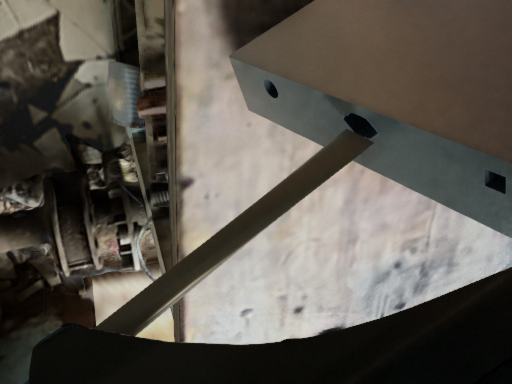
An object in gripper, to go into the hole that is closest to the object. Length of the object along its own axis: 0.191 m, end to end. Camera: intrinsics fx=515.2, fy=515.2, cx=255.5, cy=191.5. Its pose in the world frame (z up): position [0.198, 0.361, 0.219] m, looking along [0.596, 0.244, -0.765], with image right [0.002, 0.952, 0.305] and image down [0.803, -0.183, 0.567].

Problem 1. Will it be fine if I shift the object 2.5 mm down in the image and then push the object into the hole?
Not yet. That move goes the wrong way. Tilt the object's tail end 5 deg toward the camera, pivoting on its leading end. Move the object 2.5 mm up in the image. Then push it straight in.
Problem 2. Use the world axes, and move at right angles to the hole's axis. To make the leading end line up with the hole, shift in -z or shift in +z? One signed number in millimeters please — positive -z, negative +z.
1.7
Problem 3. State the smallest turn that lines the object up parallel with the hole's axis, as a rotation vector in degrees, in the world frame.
[-2, -2, -3]
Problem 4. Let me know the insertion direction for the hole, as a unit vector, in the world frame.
[-0.28, 0.90, -0.33]
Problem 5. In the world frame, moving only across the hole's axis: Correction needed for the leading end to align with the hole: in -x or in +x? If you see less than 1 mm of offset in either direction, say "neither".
-x
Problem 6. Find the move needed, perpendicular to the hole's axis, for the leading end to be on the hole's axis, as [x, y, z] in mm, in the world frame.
[-1.4, -1.1, -1.7]
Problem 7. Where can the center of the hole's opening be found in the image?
[360, 125]
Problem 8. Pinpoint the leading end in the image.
[359, 135]
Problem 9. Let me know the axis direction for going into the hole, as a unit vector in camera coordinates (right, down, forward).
[0.76, -0.58, 0.30]
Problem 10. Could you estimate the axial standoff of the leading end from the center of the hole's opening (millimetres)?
2.3 mm
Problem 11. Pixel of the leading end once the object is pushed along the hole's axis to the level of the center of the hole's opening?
[364, 131]
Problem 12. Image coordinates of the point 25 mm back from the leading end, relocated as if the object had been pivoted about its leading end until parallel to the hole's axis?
[303, 179]
